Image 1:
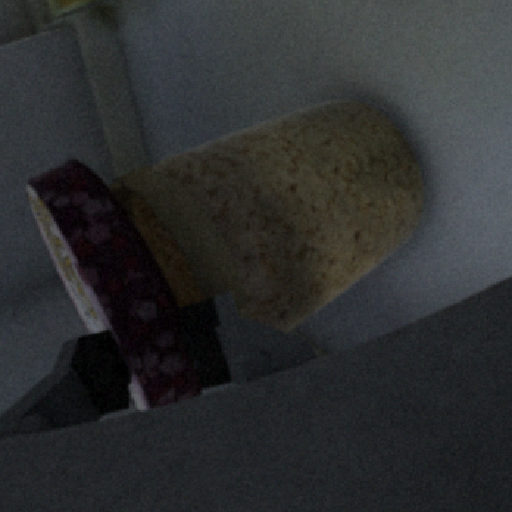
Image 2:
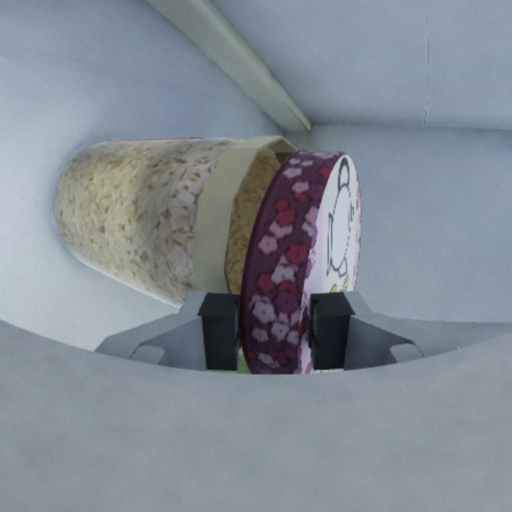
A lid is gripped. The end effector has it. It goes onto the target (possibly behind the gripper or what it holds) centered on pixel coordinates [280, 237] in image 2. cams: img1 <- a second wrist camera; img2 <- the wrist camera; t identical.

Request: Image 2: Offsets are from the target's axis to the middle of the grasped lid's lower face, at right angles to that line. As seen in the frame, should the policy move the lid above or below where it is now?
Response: Above
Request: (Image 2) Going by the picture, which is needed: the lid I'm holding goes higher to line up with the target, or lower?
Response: higher
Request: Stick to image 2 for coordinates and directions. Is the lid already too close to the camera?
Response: Yes
